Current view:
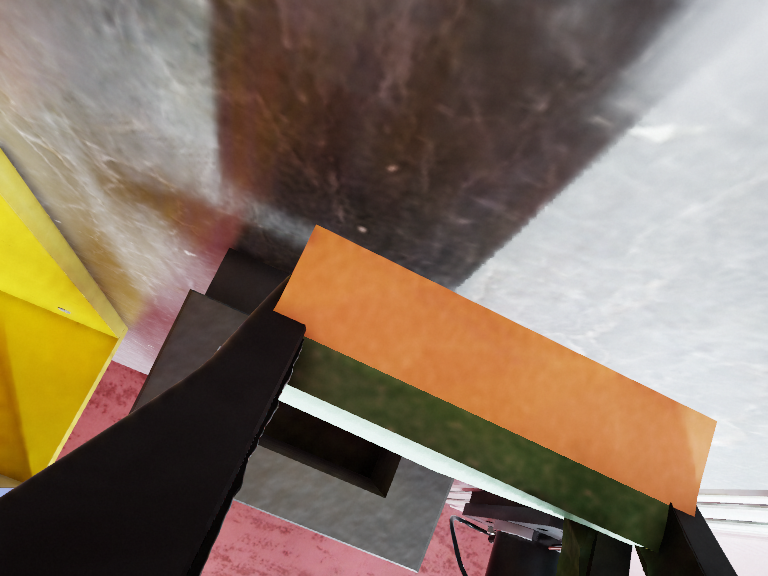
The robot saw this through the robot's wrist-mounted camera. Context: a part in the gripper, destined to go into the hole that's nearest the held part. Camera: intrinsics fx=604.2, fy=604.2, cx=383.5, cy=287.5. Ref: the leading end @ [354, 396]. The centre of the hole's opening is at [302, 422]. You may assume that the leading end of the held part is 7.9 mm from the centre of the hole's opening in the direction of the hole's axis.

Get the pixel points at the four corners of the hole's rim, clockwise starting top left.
[218, 345], [413, 429], [385, 498], [184, 416]
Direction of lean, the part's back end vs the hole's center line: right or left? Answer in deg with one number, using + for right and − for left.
3
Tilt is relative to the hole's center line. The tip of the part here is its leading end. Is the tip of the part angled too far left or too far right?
Too far left
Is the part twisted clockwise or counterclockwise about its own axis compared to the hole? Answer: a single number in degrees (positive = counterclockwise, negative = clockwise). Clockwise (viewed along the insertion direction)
-1
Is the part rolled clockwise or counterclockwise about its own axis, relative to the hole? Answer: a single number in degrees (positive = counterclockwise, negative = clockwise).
-1
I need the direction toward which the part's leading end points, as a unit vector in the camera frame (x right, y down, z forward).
[-0.23, 0.17, 0.96]
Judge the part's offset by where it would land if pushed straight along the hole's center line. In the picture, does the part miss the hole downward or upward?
It misses upward in the picture.
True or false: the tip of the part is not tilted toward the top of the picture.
True
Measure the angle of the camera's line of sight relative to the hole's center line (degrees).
7
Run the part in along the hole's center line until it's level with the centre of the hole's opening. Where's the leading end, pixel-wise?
[350, 394]
